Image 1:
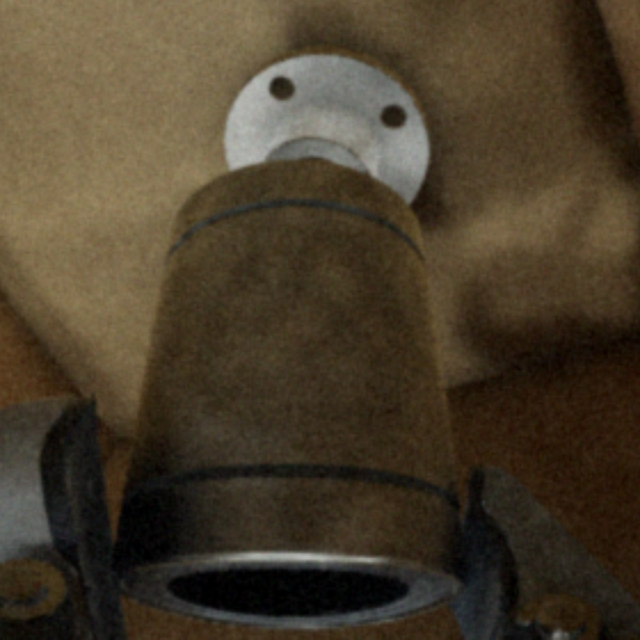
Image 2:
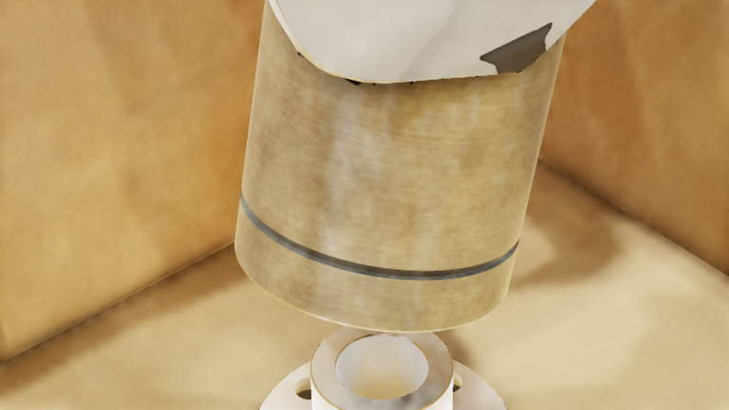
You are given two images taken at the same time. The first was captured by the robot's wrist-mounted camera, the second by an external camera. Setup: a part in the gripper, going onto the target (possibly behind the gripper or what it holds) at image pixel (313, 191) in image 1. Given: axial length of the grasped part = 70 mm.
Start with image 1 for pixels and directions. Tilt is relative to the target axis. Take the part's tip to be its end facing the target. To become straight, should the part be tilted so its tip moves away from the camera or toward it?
It should be tilted so its tip moves away from the camera.
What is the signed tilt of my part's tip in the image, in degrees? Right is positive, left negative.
-11.6°
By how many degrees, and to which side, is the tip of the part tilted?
11.6° to the left
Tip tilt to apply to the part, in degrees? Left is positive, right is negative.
-11.6°
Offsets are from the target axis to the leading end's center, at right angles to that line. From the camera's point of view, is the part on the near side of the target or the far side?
The near side.
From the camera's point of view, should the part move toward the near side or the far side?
Toward the far side.
